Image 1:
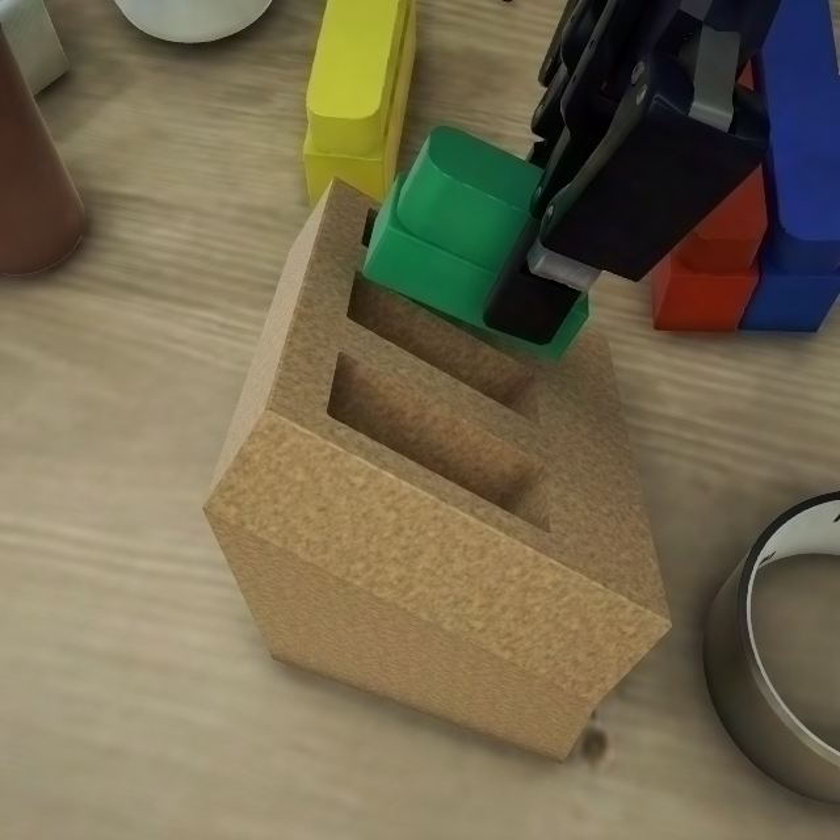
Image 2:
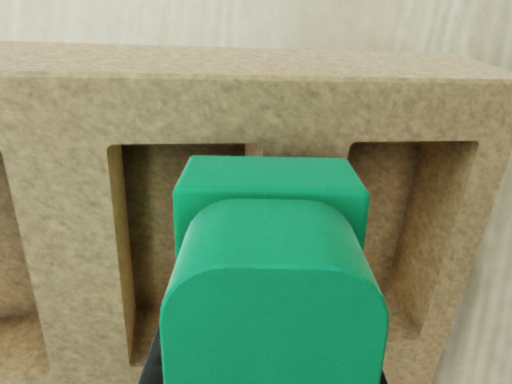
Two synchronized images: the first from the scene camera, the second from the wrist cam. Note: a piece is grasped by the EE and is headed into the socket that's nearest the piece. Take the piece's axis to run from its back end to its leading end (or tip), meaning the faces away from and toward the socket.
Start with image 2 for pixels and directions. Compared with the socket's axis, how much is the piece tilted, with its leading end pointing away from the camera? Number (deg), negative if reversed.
+8

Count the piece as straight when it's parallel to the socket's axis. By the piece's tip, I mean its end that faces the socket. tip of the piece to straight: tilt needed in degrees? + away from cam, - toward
-8°

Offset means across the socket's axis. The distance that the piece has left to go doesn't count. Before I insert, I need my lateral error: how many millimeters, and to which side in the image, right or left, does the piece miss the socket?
16 mm, right

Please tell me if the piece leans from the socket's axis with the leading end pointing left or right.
Right

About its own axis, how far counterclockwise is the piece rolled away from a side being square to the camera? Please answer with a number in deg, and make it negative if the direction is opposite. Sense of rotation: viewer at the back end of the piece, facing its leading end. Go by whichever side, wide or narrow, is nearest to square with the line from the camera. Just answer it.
-2

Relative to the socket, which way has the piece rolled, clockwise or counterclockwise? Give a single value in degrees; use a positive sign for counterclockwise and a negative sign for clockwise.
+2
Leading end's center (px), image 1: (465, 289)
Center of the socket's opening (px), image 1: (446, 346)
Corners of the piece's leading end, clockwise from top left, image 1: (375, 218), (559, 300), (558, 362), (361, 276)
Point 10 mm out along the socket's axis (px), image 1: (464, 319)
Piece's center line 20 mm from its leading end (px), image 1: (496, 238)
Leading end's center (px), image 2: (264, 292)
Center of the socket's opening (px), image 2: (189, 267)
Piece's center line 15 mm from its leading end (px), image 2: (265, 337)
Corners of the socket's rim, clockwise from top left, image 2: (105, 144), (263, 142), (249, 355), (129, 367)
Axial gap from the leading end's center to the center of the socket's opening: 12 mm
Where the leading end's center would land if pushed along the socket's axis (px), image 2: (255, 260)
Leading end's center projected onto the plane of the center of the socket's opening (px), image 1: (443, 320)

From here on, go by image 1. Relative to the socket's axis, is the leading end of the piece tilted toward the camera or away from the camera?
Away

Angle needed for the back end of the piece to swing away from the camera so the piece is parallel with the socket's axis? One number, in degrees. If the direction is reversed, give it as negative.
+12
